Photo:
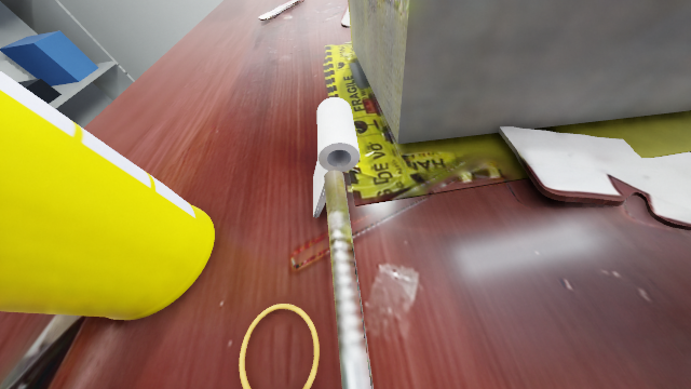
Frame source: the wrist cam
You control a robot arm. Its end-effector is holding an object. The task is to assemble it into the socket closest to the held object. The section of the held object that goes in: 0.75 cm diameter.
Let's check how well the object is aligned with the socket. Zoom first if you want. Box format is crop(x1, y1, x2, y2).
crop(250, 110, 400, 260)
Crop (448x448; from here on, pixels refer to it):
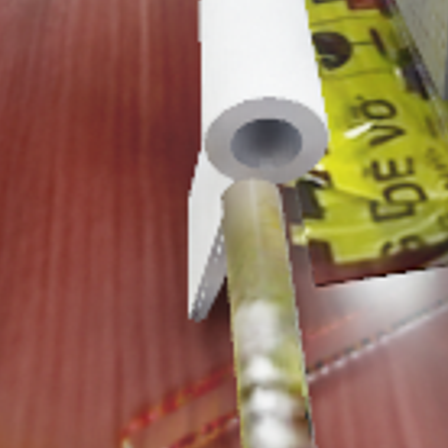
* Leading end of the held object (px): (250, 196)
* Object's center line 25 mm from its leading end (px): (274, 391)
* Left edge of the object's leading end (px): (220, 199)
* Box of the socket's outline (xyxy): [230, 118, 302, 169]
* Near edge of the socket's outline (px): (264, 117)
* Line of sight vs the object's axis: 56°
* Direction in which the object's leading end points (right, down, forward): [-0.13, -0.87, 0.47]
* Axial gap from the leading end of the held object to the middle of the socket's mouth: 9.1 mm
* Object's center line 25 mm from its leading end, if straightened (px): (265, 383)
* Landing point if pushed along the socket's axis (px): (246, 144)
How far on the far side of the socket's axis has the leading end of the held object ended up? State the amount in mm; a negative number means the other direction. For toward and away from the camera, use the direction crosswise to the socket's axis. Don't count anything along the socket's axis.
-0.4
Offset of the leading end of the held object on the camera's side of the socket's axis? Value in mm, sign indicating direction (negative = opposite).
0.4
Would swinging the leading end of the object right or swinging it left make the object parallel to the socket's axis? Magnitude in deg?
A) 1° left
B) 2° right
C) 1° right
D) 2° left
B
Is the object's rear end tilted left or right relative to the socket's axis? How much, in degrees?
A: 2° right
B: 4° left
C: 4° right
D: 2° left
A
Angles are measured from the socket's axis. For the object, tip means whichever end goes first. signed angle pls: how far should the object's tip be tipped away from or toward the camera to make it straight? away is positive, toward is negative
+6°
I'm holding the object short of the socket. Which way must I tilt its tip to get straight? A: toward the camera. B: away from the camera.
B
